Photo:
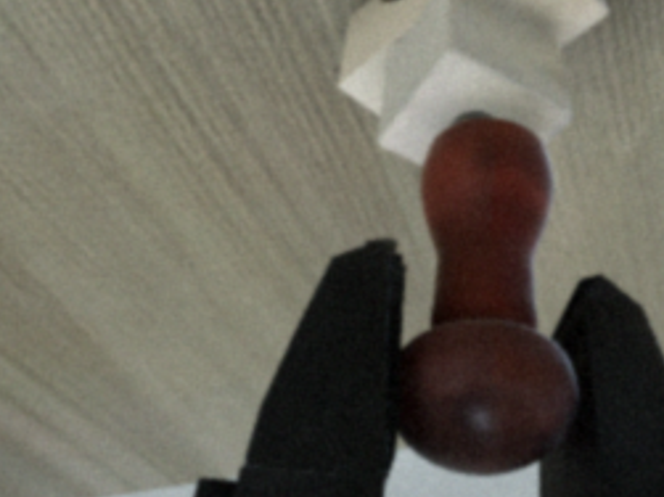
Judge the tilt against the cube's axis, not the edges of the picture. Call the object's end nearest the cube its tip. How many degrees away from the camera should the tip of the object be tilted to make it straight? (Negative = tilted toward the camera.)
2°
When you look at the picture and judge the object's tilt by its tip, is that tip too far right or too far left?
The tip is too far right.
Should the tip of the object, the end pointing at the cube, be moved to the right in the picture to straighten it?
No
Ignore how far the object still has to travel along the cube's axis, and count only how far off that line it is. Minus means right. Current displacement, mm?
-2.4 mm
